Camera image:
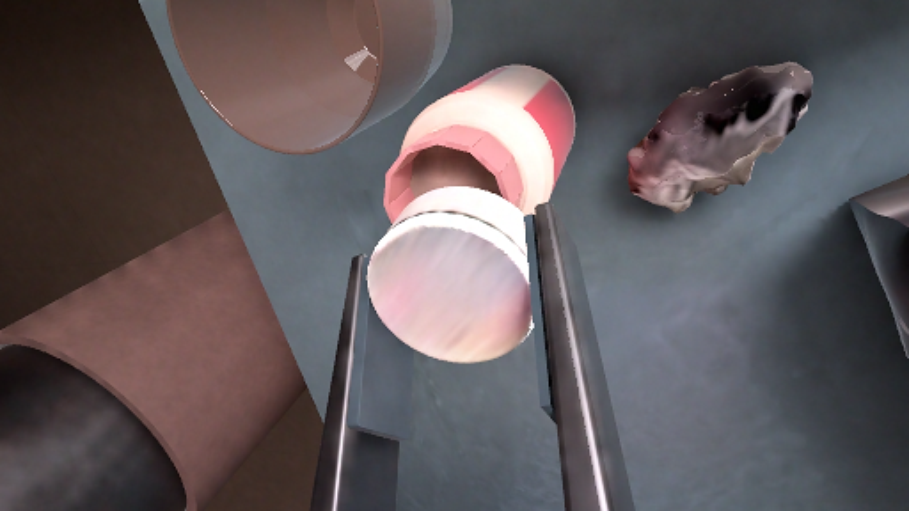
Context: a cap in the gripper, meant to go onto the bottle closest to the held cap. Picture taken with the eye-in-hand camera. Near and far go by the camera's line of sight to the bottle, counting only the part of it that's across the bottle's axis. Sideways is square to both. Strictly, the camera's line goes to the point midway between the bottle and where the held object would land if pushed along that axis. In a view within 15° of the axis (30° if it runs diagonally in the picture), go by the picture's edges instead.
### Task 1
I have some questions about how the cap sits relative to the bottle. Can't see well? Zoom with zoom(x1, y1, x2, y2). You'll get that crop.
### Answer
zoom(340, 70, 690, 420)
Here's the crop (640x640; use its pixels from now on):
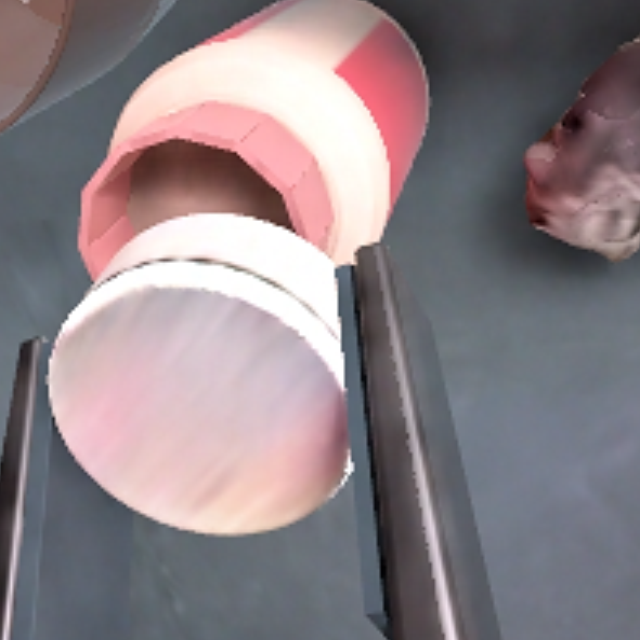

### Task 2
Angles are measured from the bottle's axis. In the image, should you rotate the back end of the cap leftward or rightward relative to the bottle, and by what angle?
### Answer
Leftward, 6.0°

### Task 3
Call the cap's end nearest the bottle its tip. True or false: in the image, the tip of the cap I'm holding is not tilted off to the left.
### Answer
False

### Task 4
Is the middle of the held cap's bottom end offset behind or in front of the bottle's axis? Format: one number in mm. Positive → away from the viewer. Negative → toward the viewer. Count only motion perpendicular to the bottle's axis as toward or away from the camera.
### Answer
6.6

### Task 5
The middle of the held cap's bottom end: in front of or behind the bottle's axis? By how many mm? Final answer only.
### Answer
6.6 mm behind

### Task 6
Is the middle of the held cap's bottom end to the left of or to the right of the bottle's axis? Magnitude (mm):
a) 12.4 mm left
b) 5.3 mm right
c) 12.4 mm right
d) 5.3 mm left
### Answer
c

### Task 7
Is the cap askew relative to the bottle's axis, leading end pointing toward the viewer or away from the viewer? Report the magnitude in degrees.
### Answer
0.0°

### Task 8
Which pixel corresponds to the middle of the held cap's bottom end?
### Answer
[229, 341]

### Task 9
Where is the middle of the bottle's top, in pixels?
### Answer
[190, 249]

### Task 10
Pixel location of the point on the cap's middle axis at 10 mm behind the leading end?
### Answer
[213, 380]

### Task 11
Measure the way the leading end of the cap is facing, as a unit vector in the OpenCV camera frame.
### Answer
[0.23, -0.52, 0.82]

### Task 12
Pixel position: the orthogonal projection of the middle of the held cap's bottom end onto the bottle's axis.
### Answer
[183, 257]

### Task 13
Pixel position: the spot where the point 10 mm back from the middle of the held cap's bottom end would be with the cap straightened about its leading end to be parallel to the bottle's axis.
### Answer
[207, 375]

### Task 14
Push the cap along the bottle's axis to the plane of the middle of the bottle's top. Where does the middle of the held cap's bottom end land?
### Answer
[235, 332]
